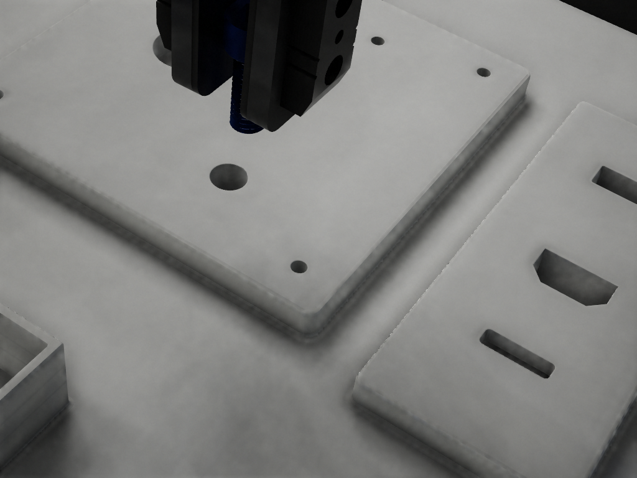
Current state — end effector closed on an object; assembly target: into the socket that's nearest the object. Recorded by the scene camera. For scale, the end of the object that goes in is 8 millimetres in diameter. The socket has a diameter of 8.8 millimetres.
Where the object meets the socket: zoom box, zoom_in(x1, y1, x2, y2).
zoom_in(90, 50, 330, 290)
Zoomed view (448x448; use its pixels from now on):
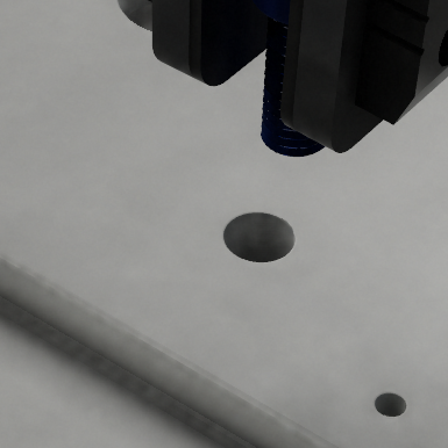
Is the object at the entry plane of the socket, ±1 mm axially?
No
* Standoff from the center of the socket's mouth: 25.8 mm
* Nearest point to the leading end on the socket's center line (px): [271, 79]
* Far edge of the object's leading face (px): [297, 112]
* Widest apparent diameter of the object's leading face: 70 px
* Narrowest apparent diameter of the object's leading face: 45 px
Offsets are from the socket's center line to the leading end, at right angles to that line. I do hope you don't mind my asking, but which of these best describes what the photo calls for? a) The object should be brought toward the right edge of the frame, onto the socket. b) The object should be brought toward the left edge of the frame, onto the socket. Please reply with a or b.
b
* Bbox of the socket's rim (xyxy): [224, 212, 294, 261]
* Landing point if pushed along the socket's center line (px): [282, 291]
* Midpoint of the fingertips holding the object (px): [301, 17]
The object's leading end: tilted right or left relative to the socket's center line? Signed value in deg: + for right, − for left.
1
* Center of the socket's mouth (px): [259, 236]
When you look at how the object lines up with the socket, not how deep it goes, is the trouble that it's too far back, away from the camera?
No
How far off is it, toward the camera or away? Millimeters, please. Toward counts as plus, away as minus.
+9.5 mm
